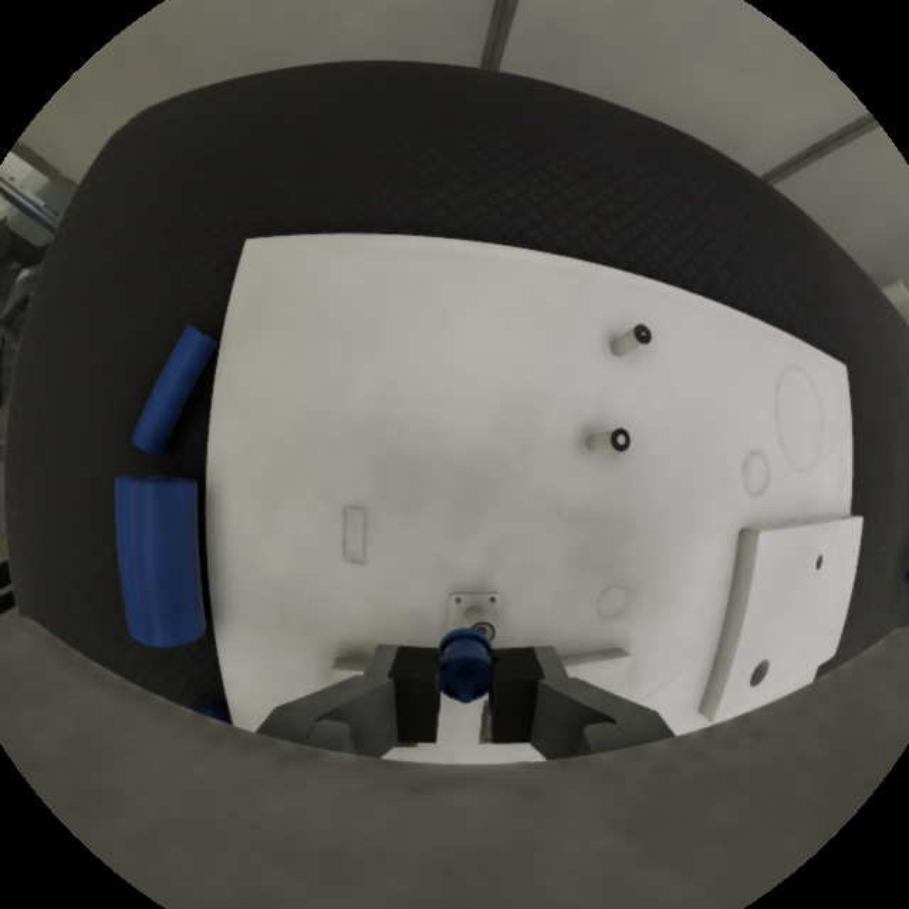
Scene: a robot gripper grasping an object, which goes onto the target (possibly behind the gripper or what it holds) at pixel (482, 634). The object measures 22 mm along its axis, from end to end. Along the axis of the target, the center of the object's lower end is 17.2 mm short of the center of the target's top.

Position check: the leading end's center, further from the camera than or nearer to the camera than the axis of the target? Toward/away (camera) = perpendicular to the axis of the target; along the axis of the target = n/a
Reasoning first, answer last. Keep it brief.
Leading end at [465, 650], target at [482, 634]
Gap along the axis ≈ 17.2 mm
Pushed straight on, it lands at [457, 625]
Its miss has a component of 17.0 px nearer to the camera
Scale that way ≈ 2.75 px/mm
Offset = 17.0 / 2.75 = 6.2 mm
=> nearer
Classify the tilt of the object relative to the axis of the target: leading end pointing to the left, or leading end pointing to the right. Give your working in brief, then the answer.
Leading end at [465, 650]
20 mm back along its center line: [465, 692]
If it were straight, that would be at [478, 691]
The difference has a component of 12.4 px to the left
At about 4.54 px/mm, that's 12.4 / 4.54 = 2.7 mm
Its back end leans asin(2.7 / 20) = 8° that way, so its leading end points to the right
=> right
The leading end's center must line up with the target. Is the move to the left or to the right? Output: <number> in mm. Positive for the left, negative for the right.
-6.3
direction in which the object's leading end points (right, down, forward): [0.03, 0.02, 1.00]
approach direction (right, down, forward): [-0.11, 0.03, 0.99]
